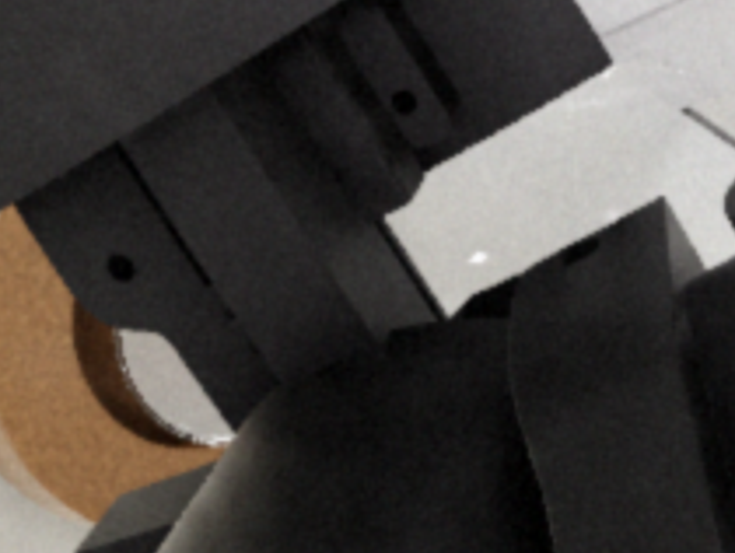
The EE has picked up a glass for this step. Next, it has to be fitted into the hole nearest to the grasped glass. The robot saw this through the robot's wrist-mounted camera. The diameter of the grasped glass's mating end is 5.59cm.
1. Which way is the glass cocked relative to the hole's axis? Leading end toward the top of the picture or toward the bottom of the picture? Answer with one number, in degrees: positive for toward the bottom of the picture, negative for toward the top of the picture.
0
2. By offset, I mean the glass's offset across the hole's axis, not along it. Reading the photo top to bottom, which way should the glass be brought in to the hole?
Toward the top
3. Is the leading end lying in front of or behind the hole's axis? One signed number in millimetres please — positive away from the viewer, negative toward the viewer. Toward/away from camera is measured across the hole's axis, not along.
7.3
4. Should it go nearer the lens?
Yes
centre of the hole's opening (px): (189, 326)
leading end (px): (218, 333)
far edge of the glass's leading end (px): (312, 314)
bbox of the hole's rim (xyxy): [71, 206, 294, 449]
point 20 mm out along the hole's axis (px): (228, 319)
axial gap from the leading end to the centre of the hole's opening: 0.3 mm
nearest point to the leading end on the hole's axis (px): (189, 326)
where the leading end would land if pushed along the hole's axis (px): (217, 333)
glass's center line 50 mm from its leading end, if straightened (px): (333, 311)
